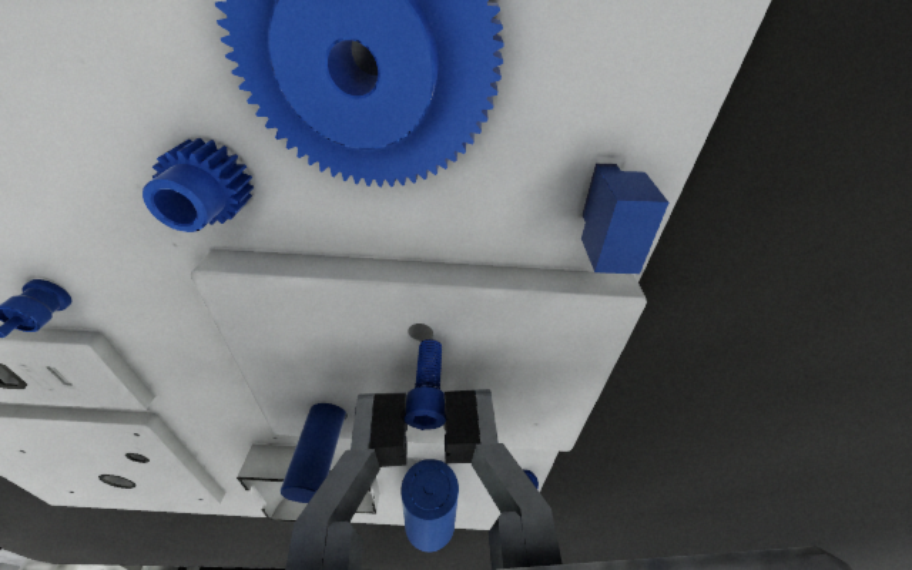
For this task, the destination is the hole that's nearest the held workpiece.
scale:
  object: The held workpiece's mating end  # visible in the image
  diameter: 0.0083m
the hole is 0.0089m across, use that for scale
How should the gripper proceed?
Swing the held workpiece's tail end 3.7 deg towards the camera, pivoting on its leading end. Move the held workpiece 4 mm left and 2 mm towards the camera. Then guide it straight in.
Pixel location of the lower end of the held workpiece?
[430, 345]
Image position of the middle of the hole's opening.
[420, 332]
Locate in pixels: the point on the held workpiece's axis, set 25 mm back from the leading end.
[425, 410]
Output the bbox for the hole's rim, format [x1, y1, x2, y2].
[408, 323, 432, 340]
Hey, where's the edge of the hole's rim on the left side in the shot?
[407, 330]
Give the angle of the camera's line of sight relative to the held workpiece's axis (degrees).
53.4 deg
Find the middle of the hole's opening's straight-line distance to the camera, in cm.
13.9 cm
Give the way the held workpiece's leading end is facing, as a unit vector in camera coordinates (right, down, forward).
[0.01, -0.70, 0.72]
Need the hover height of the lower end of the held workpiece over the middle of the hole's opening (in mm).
3 mm
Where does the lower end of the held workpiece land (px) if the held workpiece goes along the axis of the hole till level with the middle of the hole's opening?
[431, 338]
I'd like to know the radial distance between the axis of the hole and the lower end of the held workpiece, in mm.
5 mm
